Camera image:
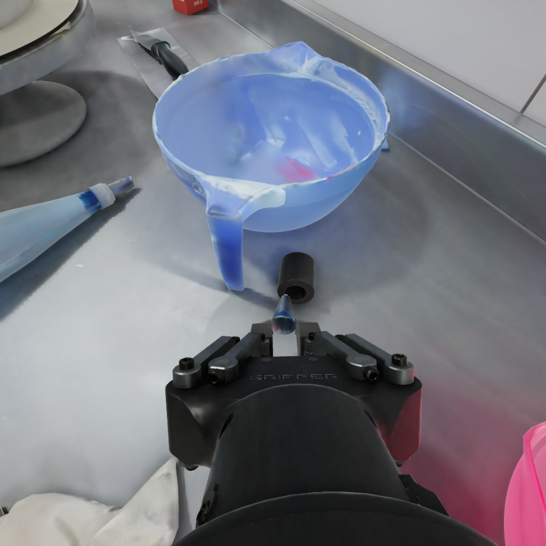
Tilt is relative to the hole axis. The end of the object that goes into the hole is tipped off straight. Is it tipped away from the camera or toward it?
away
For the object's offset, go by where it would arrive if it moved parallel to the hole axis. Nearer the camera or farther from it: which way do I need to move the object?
Farther from it.
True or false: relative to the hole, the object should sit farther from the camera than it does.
True
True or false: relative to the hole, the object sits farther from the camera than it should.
False
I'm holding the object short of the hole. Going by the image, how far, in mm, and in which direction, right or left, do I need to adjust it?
7.4 mm, right
